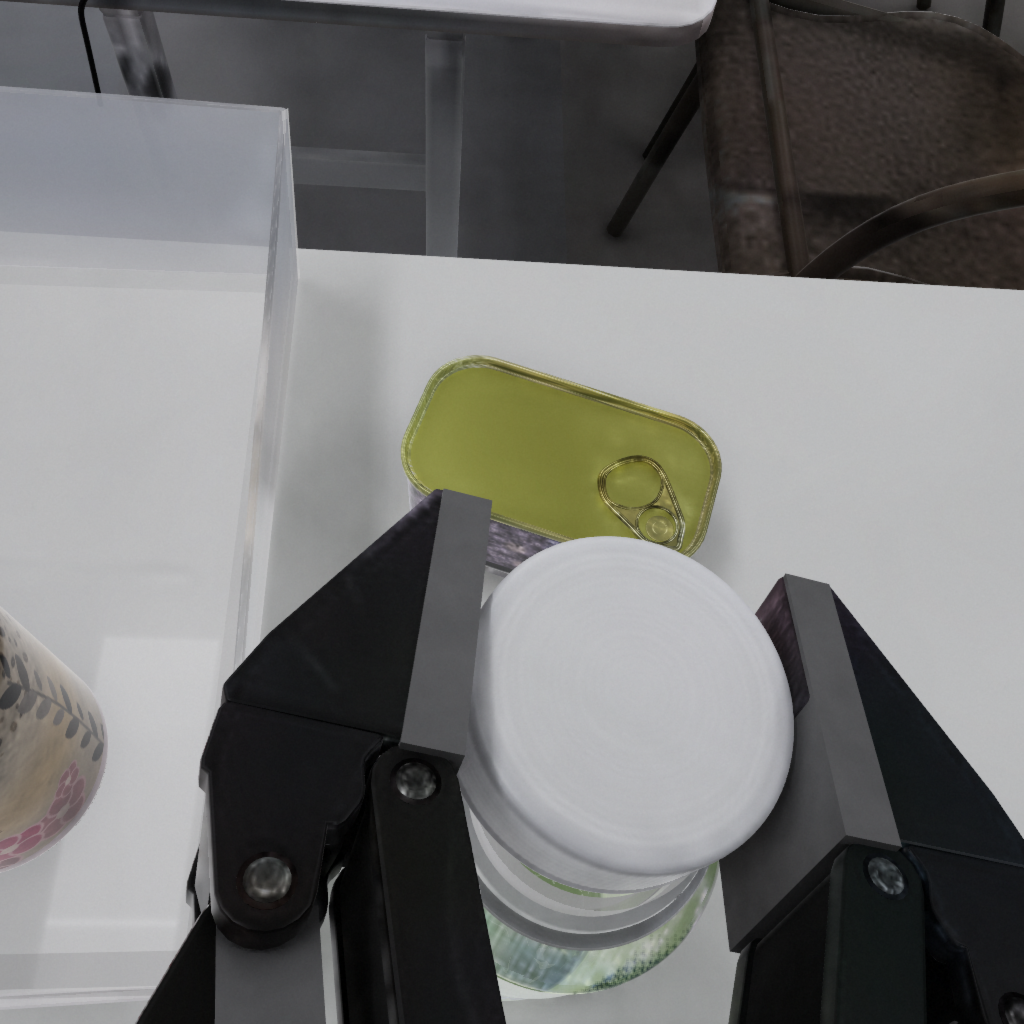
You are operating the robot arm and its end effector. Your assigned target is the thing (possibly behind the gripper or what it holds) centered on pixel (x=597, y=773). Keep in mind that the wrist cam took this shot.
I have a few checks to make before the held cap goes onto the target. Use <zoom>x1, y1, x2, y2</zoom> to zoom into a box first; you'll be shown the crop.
<zoom>320, 474, 870, 1024</zoom>
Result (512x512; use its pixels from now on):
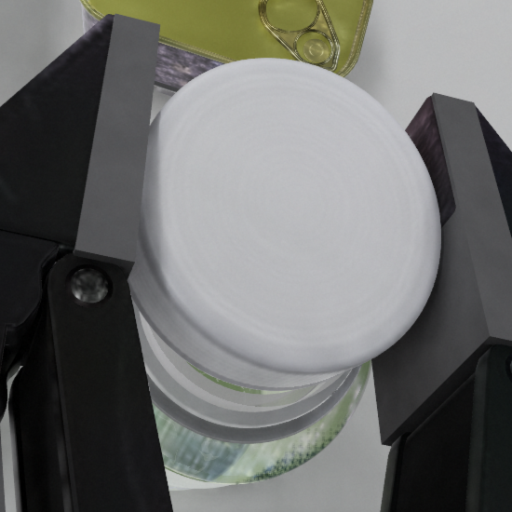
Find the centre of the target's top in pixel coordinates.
[258, 278]
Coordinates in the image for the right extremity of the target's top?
[375, 280]
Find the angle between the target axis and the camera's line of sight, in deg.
15°
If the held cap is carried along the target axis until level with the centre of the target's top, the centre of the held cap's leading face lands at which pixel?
[242, 261]
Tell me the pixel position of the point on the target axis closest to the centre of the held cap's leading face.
[281, 248]
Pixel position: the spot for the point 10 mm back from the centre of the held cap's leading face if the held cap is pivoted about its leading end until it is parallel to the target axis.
[276, 207]
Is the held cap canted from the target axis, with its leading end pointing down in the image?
Yes
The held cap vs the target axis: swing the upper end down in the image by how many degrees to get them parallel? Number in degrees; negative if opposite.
2
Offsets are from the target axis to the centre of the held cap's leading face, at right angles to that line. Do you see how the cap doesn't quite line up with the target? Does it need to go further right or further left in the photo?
It needs to go further right.
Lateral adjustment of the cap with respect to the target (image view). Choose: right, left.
Right
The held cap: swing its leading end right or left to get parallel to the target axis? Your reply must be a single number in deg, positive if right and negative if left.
9
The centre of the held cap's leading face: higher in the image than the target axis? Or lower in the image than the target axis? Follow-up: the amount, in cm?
Higher, 0.25 cm
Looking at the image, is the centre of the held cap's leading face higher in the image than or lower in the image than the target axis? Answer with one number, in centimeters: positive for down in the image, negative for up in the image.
-0.25
